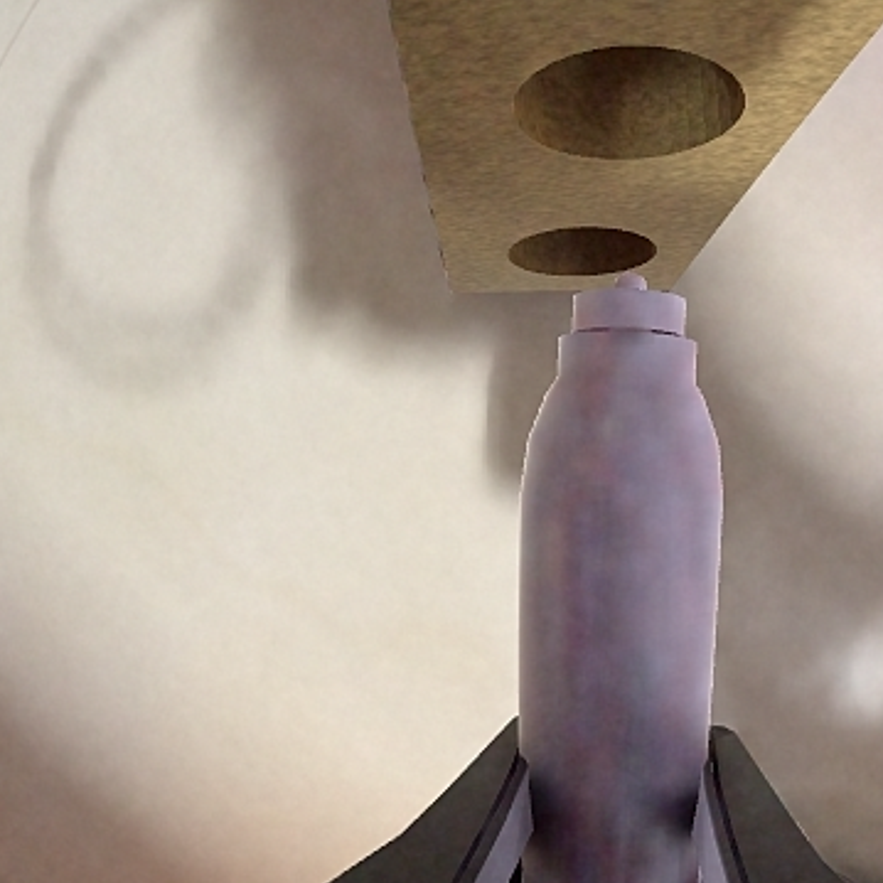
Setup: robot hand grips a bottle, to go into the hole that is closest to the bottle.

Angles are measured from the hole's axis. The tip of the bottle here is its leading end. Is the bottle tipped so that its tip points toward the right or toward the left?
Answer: Its tip points toward the right.
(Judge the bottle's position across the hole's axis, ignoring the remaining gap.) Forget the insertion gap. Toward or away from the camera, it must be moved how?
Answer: Toward the camera
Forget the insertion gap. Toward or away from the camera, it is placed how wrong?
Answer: Too far away from the camera
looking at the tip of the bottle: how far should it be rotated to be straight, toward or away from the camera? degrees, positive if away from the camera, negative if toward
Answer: +5°
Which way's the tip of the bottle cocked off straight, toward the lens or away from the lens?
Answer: Toward
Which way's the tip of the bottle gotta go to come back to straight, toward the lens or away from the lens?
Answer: Away
